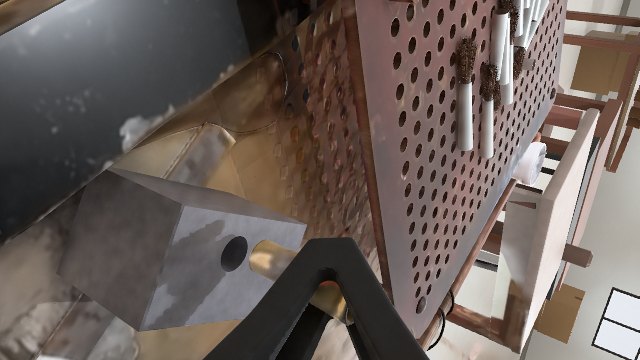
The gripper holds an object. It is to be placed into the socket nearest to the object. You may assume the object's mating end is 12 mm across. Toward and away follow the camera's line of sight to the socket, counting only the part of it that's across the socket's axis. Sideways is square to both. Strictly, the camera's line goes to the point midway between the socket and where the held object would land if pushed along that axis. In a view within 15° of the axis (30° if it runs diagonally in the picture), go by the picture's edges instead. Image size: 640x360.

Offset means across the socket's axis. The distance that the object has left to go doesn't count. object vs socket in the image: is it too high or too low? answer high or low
high
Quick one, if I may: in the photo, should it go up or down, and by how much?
Down, 3 mm
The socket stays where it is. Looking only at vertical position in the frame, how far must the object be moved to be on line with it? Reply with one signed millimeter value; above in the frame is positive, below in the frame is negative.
-3 mm
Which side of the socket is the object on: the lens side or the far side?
the lens side
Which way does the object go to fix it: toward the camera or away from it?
Away from the camera, 2 mm.
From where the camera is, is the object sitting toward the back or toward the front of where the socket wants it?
front
